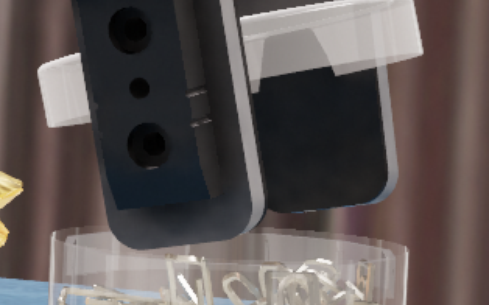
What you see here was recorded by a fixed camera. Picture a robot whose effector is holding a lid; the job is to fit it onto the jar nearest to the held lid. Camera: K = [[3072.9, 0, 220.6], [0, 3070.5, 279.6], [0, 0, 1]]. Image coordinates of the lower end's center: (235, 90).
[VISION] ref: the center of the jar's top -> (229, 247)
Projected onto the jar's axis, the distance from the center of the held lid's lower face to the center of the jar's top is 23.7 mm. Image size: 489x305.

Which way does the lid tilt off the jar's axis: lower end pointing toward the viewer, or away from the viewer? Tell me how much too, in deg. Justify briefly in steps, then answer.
If it were straight, the lid would be seen about 87° from end-on
It's seen about 92° from end-on
Its back end leans 92 - 87 = 5° away from the viewer, so its lower end points toward the viewer
Final answer: 5° toward

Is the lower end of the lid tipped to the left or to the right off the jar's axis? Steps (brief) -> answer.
Lower end at (235, 90)
10 mm back along its center line: (222, 24)
If it were straight, that would be at (238, 23)
The difference has a component of 15.6 px to the left
At about 6.69 px/mm, that's 15.6 / 6.69 = 2.3 mm
Its back end leans asin(2.3 / 10) = 13° that way, so its lower end points to the right
Final answer: right

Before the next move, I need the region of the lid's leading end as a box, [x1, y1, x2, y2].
[48, 52, 422, 126]

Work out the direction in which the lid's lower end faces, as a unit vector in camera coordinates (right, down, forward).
[0.19, 0.98, 0.03]

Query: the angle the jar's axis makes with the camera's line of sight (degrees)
84

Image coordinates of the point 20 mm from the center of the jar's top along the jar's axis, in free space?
(235, 114)

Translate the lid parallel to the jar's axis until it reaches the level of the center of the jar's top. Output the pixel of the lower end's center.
(228, 247)
